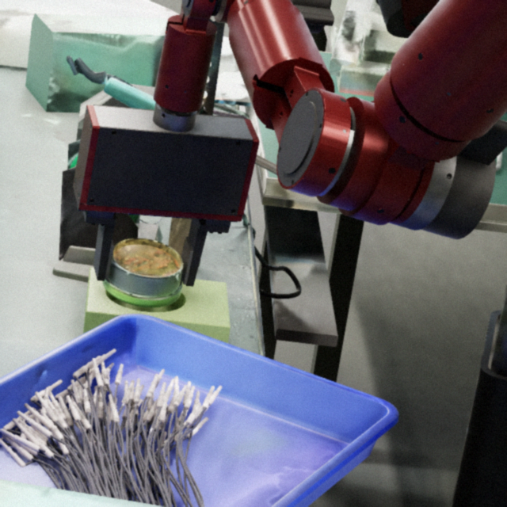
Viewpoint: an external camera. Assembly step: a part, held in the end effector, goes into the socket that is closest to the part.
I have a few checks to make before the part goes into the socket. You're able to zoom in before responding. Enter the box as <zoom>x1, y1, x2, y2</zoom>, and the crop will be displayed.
<zoom>70, 190, 250, 370</zoom>
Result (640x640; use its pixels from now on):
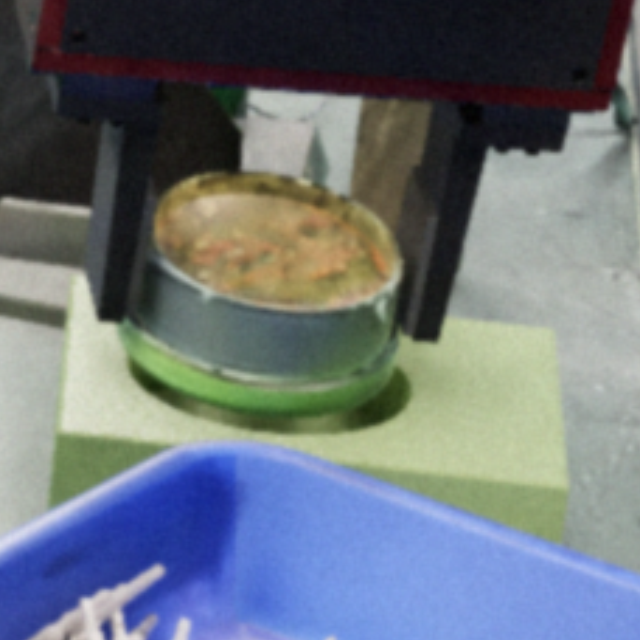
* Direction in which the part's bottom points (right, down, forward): [-0.20, 0.83, 0.51]
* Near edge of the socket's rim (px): x=262, y=432
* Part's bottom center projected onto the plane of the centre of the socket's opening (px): x=251, y=366
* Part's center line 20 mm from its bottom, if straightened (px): x=263, y=269
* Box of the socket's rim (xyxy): [127, 318, 411, 434]

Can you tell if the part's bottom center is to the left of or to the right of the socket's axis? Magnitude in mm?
Left, 5 mm

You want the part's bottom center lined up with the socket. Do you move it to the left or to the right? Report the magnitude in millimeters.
Right, 5 mm
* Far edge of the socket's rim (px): x=276, y=321
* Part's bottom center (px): x=254, y=340

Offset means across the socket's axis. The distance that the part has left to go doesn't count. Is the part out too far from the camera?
Yes

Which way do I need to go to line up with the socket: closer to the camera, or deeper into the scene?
Closer to the camera.

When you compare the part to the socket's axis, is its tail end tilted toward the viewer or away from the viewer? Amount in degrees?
Toward, 10°

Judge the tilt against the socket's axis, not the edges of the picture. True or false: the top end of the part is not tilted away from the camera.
True
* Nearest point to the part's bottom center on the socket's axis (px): x=272, y=350

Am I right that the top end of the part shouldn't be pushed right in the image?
Yes

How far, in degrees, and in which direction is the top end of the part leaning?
4° to the right
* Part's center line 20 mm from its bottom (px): x=267, y=276
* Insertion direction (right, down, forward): [-0.14, 0.92, 0.36]
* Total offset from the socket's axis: 7 mm
